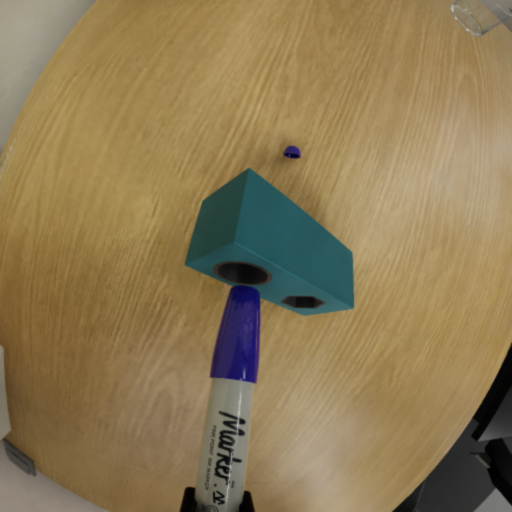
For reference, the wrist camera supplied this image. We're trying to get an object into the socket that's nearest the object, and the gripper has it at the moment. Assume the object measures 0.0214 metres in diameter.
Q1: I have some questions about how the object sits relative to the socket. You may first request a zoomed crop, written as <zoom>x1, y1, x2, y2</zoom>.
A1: <zoom>130, 230, 380, 480</zoom>
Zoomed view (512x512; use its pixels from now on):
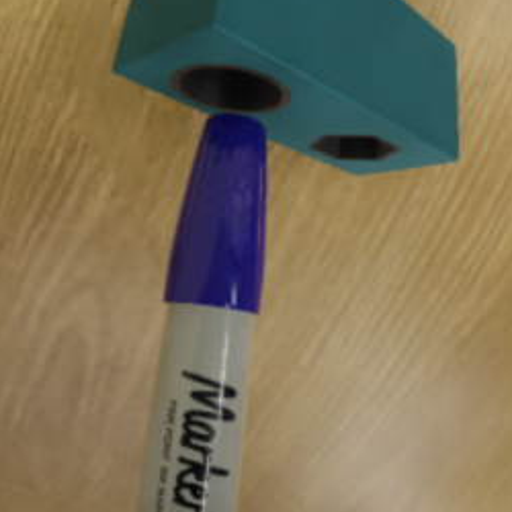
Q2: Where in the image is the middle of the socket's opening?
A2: (230, 90)
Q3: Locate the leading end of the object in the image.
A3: (234, 127)
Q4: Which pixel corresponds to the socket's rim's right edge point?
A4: (282, 99)
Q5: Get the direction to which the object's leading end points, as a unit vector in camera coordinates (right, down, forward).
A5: [0.10, -0.83, 0.55]
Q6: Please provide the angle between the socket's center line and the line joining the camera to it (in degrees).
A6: 68°
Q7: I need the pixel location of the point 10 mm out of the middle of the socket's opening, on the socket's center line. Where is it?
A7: (224, 130)
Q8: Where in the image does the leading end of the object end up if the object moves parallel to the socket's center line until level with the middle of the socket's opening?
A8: (238, 100)
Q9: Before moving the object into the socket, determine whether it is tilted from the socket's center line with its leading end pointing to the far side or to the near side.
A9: Far side
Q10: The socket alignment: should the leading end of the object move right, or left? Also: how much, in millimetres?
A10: Left, 2.5 mm
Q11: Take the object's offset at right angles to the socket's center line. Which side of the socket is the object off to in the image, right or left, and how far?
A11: Right, 2.5 mm
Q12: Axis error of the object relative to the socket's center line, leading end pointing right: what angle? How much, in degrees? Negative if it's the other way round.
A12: -1
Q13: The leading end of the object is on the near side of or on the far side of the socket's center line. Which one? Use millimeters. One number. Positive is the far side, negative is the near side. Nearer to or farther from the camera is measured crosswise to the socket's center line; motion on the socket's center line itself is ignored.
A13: +5.7
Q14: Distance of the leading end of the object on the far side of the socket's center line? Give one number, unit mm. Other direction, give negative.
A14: +5.7
